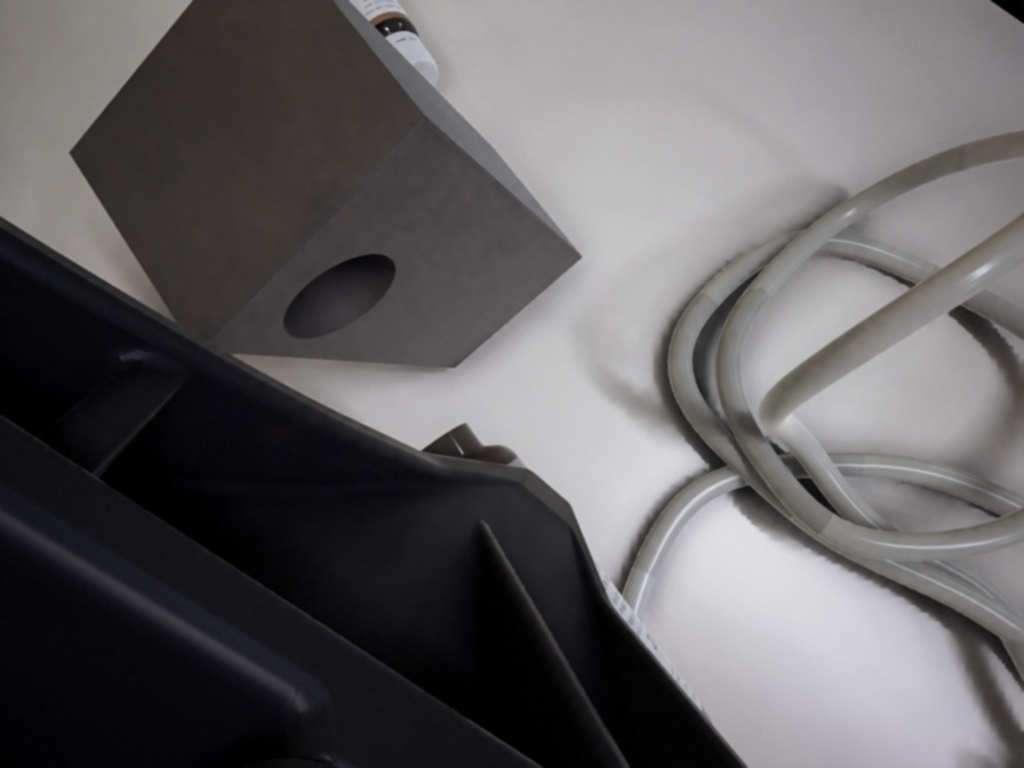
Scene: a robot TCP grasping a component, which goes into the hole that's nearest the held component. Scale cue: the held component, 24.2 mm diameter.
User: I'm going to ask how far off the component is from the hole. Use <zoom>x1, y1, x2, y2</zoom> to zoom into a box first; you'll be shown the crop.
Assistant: <zoom>150, 190, 500, 540</zoom>
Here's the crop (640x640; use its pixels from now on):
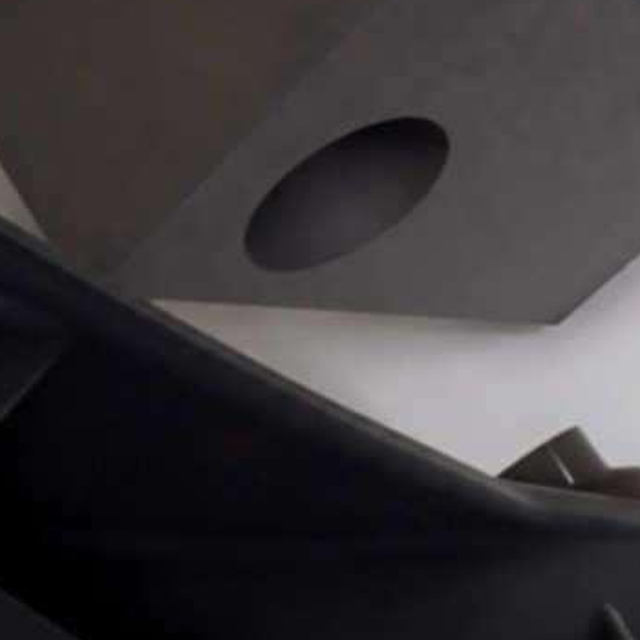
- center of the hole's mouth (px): (350, 197)
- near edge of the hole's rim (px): (318, 149)
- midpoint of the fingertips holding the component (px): (619, 622)
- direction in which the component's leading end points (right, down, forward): [-0.60, -0.80, 0.11]

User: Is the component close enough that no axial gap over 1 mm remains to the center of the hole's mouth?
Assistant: no
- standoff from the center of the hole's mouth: 35.6 mm
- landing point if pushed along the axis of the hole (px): (326, 204)

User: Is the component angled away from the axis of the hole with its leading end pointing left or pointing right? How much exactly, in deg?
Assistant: 0.7 degrees left

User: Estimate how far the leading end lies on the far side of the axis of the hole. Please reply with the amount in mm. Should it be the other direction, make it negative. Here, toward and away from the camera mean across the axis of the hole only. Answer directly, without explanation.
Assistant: -1.6

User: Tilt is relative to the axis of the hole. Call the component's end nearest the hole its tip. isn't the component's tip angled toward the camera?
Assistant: yes

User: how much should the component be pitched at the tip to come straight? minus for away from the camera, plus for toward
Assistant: -4.8°
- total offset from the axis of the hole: 3.0 mm
